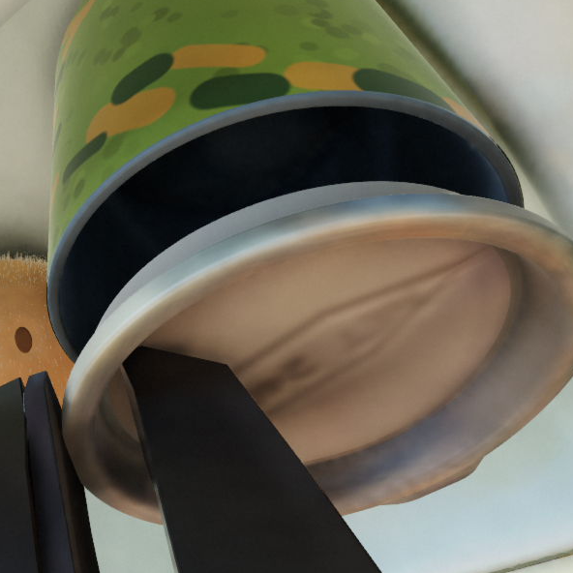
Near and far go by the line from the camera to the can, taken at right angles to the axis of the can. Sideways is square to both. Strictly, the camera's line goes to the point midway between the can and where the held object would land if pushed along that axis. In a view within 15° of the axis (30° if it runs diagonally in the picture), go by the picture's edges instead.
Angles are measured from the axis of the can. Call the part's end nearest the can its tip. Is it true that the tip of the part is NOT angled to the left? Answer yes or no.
no
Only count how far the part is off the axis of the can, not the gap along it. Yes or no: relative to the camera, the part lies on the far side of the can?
Yes
